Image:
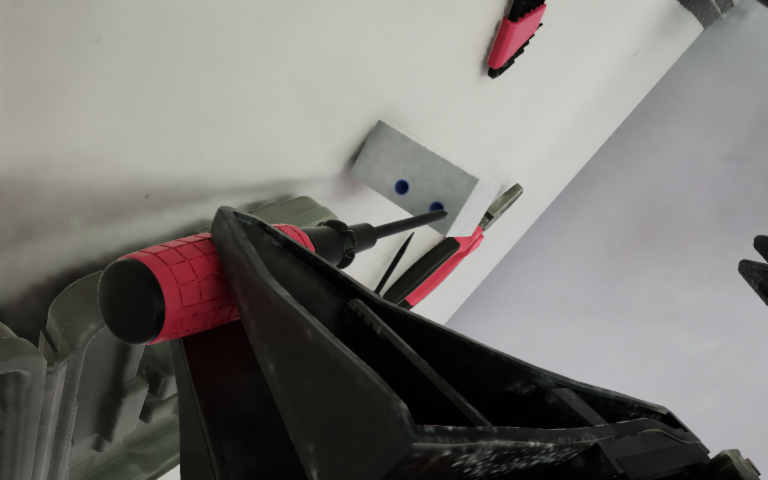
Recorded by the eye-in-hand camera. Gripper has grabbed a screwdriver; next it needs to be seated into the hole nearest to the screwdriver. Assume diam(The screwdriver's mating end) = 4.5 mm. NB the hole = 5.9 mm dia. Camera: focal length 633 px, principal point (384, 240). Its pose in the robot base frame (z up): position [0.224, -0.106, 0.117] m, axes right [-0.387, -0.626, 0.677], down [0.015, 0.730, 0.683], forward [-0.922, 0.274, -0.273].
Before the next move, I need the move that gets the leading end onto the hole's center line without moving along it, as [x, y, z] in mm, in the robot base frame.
[0.0, 2.5, -5.4]
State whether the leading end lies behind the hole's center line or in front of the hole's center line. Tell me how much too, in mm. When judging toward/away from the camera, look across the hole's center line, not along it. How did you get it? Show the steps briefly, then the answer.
Leading end at (446, 213), hole at (436, 209)
Gap along the axis ≈ 4.2 mm
Pushed straight in, it lands at (449, 213)
Its miss has a component of 12.9 px toward the viewer
Scale that way ≈ 2.21 px/mm
Offset = 12.9 / 2.21 = 5.8 mm
So: In front, 5.8 mm
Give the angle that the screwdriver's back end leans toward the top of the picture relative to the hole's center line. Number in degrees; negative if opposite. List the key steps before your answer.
Leading end at (446, 213)
50 mm back along its center line: (389, 229)
If it were straight, that would be at (404, 209)
The difference has a component of 20.6 px toward the bottom of the picture
At about 2.82 px/mm, that's 20.6 / 2.82 = 7.3 mm
Its back end leans asin(7.3 / 50) = 8° that way, so its leading end points toward the top of the picture
So: -8
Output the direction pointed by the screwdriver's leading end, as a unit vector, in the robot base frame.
[-0.98, -0.18, -0.01]
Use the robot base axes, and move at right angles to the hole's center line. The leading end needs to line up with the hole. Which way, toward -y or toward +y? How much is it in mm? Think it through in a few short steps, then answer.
Move toward the bottom of the picture ≈ -1.3 mm, along [0.00, 0.80, 0.61]
Move away from the viewer ≈ 5.8 mm, along [0.00, 0.61, -0.80]
y: -1.3 × 0.8 + 5.8 × 0.61 = 2.5 mm
So: +y, 2.5 mm
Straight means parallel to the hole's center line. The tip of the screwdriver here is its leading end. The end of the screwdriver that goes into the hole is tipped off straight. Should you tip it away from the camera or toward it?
away
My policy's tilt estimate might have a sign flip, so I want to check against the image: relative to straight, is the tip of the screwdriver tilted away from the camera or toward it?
The tip is tilted toward the camera.
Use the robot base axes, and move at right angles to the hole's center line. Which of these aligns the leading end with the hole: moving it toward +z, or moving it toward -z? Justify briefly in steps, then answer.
Move toward the bottom of the picture ≈ -1.3 mm, along [0.00, 0.80, 0.61]
Move away from the viewer ≈ 5.8 mm, along [0.00, 0.61, -0.80]
z: -1.3 × 0.61 + 5.8 × -0.8 = -5.4 mm
So: -z
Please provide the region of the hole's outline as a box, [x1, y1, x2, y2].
[430, 202, 443, 216]
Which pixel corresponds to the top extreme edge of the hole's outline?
(437, 202)
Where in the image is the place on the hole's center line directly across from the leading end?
(433, 209)
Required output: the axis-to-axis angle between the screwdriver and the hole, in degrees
10°
